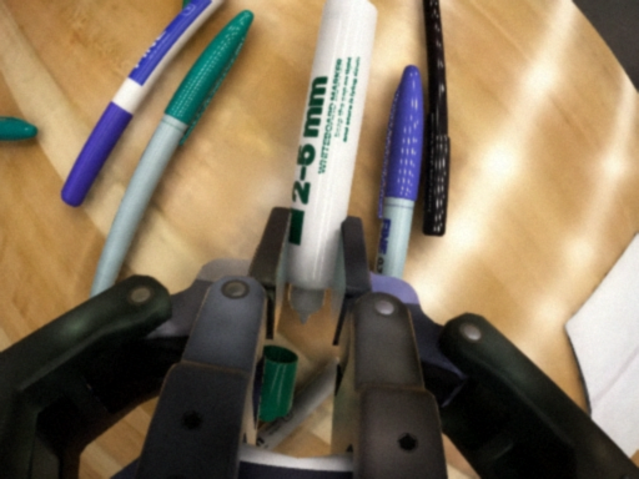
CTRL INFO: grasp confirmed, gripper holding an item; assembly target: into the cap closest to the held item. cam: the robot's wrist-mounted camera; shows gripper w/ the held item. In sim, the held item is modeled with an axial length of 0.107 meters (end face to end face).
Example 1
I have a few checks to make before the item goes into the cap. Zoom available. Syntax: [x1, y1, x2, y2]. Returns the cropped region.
[180, 210, 390, 420]
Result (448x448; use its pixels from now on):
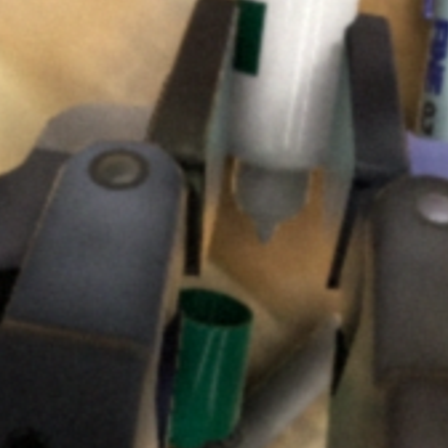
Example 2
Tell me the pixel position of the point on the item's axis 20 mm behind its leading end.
[281, 123]
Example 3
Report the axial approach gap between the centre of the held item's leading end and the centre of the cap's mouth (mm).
14.9
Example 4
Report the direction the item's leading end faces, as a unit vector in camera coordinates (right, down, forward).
[-0.15, 0.97, 0.19]
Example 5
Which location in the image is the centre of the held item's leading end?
[263, 242]
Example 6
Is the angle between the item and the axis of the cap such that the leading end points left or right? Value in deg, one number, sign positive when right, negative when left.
5
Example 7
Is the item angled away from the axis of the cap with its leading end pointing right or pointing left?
right
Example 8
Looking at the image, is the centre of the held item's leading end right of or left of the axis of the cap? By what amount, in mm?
5.9 mm right
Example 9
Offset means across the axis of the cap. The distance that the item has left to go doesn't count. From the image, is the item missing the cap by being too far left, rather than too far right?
No
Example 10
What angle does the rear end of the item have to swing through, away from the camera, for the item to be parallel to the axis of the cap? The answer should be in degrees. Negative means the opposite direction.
8
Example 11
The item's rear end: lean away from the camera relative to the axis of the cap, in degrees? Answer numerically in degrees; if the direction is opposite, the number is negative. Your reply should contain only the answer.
-8
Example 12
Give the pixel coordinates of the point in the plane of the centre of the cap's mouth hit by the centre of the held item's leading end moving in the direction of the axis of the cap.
[242, 323]
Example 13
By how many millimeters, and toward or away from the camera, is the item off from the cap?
3.2 mm toward the camera.
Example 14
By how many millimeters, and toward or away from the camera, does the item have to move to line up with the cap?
3.2 mm away from the camera.
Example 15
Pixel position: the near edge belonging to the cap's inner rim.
[204, 325]
